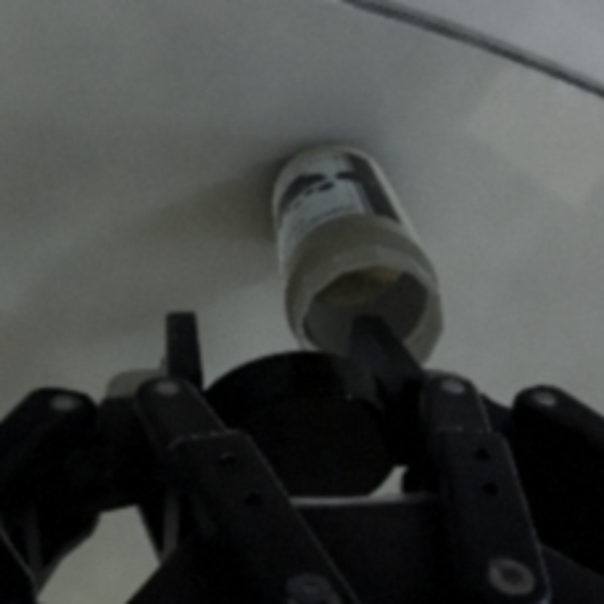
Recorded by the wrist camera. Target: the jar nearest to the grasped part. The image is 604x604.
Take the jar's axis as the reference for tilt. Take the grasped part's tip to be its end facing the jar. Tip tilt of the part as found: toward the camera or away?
As found, the tip is tilted 10° toward the camera.
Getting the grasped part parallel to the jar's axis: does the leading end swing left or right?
Right
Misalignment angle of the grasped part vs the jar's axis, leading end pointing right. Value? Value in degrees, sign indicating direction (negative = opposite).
-3
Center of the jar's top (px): [370, 328]
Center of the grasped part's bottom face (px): [290, 424]
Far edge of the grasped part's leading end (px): [303, 482]
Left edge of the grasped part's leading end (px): [191, 445]
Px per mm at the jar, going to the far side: 3.3
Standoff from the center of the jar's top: 31.6 mm
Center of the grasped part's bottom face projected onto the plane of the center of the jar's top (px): [283, 344]
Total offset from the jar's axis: 22.6 mm
